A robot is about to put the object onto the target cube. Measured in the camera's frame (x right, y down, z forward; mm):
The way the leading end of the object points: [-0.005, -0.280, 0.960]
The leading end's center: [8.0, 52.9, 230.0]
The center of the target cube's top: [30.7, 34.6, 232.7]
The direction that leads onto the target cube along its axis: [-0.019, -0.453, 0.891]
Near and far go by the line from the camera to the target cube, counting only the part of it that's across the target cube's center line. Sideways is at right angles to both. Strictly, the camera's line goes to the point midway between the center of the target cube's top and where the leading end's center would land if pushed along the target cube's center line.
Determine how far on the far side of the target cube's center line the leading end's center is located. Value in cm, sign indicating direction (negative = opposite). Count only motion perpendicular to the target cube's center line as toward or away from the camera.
1.1
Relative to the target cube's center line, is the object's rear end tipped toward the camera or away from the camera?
Toward
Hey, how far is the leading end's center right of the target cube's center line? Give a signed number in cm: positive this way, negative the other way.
-2.5
